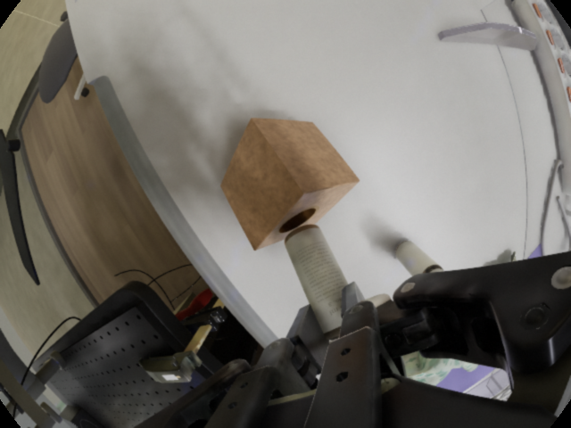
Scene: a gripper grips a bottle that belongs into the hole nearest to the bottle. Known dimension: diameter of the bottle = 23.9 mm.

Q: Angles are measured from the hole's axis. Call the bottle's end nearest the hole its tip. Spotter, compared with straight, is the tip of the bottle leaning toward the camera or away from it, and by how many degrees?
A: Away from the camera, 14°

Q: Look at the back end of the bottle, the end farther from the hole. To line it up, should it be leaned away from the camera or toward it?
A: Away

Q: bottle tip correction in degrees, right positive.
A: -6

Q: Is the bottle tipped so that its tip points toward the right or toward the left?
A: Its tip points toward the right.

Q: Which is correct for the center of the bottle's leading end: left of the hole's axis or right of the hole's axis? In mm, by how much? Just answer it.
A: left, 2.4 mm

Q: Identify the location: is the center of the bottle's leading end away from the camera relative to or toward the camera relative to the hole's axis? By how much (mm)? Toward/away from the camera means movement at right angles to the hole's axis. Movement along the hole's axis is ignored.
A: Can't tell exactly from this view: somewhere between 7.0 mm toward and 4.0 mm away. A closer look or another angle would help.
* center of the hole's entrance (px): (297, 221)
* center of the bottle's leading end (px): (301, 234)
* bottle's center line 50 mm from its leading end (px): (336, 310)
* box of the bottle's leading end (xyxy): [283, 222, 318, 244]
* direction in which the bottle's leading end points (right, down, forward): [-0.35, -0.78, 0.51]
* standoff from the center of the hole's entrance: 8.5 mm
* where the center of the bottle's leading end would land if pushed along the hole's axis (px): (294, 222)
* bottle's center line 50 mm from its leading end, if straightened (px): (344, 304)
